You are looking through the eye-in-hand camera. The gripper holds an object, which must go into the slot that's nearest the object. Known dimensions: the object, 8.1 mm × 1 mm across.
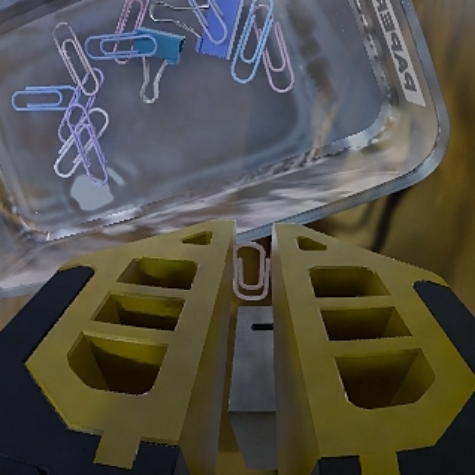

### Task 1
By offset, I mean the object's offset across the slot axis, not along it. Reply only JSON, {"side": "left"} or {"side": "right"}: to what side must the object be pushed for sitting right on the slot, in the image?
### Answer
{"side": "right"}
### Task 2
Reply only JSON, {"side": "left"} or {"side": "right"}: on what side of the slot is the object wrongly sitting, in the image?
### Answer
{"side": "left"}
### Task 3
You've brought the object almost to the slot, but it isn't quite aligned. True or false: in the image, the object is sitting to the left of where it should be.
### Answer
True
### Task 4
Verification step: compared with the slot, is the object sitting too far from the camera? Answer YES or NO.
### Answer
YES
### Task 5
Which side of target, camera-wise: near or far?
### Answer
Far.
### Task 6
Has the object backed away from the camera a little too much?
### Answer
Yes
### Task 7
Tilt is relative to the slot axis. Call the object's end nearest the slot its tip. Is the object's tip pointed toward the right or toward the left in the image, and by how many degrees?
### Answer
Toward the left, 4°
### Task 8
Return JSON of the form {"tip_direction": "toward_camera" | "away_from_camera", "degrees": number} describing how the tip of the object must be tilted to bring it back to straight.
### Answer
{"tip_direction": "toward_camera", "degrees": 19}
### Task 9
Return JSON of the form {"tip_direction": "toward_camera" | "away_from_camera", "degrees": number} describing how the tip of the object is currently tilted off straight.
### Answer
{"tip_direction": "away_from_camera", "degrees": 19}
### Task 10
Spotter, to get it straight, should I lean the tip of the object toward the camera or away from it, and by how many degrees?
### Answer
Toward the camera, 19°
